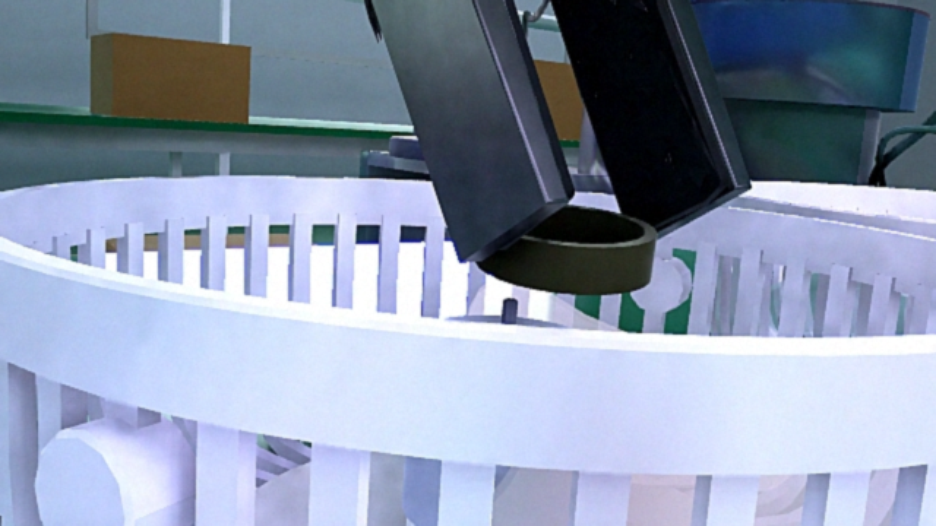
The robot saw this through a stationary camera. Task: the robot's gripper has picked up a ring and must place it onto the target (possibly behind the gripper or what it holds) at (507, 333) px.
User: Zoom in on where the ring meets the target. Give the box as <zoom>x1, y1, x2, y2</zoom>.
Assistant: <zoom>260, 0, 770, 510</zoom>
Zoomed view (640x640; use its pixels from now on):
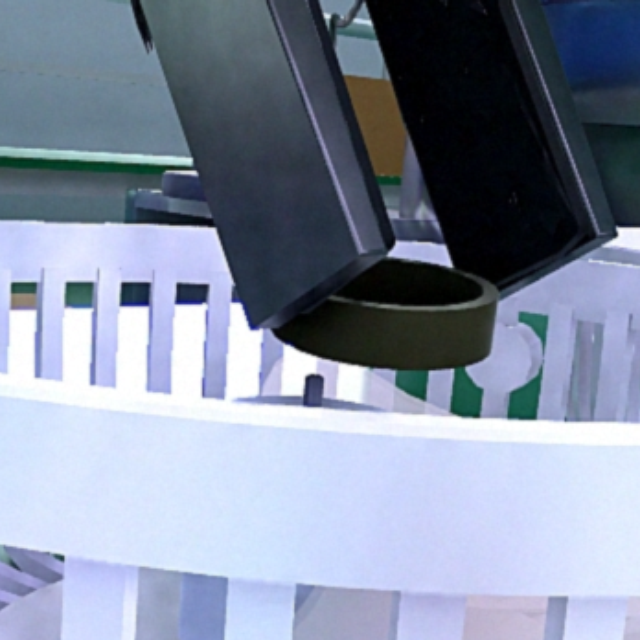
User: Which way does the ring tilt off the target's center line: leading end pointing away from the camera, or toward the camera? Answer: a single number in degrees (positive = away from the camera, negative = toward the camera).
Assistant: 7
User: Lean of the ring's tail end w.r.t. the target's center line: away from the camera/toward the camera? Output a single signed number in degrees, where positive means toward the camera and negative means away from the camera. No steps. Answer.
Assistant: 7
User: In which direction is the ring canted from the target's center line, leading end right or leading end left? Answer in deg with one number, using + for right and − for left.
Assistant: -1
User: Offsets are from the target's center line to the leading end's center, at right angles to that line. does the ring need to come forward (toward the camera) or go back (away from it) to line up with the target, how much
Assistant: forward, 4.1 mm
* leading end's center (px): [380, 335]
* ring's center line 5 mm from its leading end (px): [384, 298]
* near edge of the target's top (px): [305, 447]
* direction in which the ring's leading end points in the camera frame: [-0.08, 0.96, 0.28]
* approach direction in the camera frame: [-0.07, 0.99, 0.15]
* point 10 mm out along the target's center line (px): [316, 342]
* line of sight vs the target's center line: 77 degrees
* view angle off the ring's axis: 74 degrees
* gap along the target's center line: 10.9 mm
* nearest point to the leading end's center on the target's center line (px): [317, 335]
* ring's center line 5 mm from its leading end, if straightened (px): [383, 297]
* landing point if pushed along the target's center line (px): [373, 417]
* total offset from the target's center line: 9.0 mm
